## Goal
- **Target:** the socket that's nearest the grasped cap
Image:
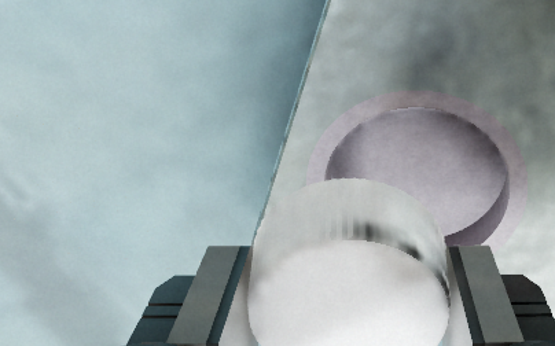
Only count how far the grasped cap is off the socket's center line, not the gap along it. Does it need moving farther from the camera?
Yes.

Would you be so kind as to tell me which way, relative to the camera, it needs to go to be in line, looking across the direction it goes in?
Away from the camera

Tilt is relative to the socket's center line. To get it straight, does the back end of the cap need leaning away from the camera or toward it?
Toward the camera

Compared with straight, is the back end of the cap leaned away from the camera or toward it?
Away from the camera

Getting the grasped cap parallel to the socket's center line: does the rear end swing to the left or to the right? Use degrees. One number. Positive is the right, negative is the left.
-4
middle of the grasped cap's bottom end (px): (350, 251)
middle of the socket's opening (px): (416, 191)
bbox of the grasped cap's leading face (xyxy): [255, 173, 445, 319]
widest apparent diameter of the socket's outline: 185 px
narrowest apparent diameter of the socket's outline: 157 px
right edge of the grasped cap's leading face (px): (445, 254)
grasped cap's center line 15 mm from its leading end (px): (349, 313)
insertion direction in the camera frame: [0.04, -0.59, 0.81]
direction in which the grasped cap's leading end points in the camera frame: [-0.02, -0.66, 0.75]
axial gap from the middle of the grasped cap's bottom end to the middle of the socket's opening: 30.1 mm
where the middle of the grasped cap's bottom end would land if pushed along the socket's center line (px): (362, 160)
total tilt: 6°
